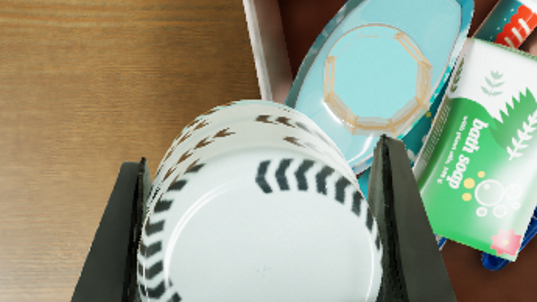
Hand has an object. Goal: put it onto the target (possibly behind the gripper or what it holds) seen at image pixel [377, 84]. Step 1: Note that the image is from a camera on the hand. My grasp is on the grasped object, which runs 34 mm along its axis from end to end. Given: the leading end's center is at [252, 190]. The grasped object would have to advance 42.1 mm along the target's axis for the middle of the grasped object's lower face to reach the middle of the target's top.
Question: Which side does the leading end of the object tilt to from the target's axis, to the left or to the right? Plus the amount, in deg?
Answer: left, 12°
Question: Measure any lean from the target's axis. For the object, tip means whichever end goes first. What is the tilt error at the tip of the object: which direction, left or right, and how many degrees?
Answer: Left, 12°
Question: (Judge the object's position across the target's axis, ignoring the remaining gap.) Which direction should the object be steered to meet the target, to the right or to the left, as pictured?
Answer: It should be steered to the right.
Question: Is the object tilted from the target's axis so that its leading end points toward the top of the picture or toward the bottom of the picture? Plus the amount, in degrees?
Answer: up, 3°
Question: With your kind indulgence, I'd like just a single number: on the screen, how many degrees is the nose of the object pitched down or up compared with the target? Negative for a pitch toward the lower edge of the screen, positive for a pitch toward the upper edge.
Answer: +3°
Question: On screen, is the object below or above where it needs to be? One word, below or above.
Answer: below
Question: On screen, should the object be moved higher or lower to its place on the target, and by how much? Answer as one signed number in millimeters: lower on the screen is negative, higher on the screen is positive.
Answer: +15.3 mm
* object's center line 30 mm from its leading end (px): [260, 259]
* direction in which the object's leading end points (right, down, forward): [-0.10, -0.12, 0.99]
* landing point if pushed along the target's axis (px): [281, 147]
